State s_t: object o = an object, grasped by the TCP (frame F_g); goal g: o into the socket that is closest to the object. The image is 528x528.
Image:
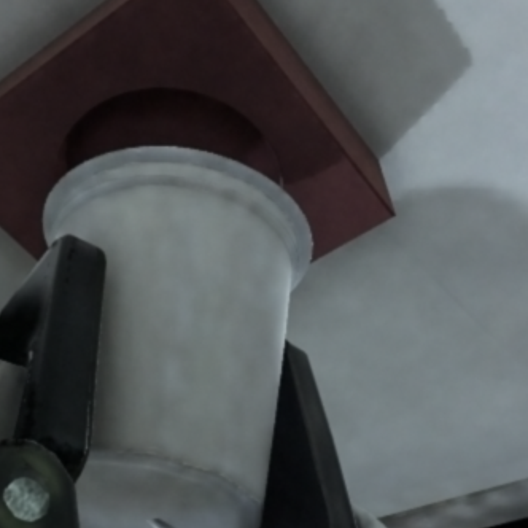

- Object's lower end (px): (178, 238)
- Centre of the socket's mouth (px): (168, 191)
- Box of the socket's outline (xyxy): [54, 87, 282, 280]
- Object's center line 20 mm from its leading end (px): (160, 334)
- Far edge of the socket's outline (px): (151, 278)
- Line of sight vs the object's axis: 52 deg
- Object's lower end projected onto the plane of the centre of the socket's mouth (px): (189, 172)
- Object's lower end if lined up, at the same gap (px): (153, 258)
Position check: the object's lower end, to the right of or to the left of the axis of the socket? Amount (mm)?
3.9 mm right
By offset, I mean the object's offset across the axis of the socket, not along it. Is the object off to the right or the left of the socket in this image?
The right
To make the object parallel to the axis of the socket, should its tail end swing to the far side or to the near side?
Near side
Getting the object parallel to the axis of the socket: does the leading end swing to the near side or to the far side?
Far side
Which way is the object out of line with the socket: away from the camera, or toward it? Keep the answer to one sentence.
It is out of line toward the camera.
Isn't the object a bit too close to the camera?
Yes
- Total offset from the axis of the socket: 7.0 mm
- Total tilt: 14 deg
